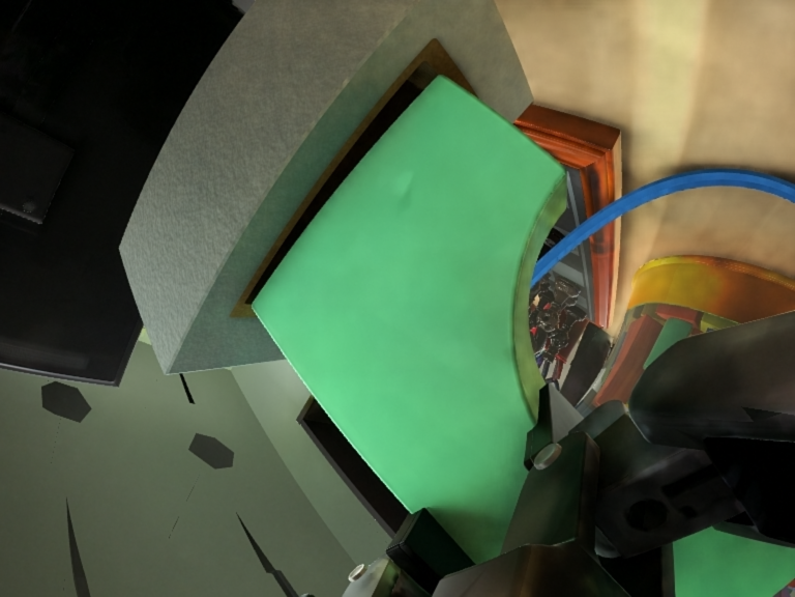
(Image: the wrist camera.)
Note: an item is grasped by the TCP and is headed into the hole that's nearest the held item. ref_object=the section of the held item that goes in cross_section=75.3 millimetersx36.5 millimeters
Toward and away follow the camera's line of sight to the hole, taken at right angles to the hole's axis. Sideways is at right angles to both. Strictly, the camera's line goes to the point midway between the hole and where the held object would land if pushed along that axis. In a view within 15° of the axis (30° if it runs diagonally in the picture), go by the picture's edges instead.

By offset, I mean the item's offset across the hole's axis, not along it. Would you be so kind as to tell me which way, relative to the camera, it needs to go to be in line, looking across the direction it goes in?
Away from the camera

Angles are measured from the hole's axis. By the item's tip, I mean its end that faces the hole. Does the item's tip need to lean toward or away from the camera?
It needs to lean away from the camera.

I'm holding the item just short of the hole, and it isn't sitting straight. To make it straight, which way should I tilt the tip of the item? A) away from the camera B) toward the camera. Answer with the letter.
A
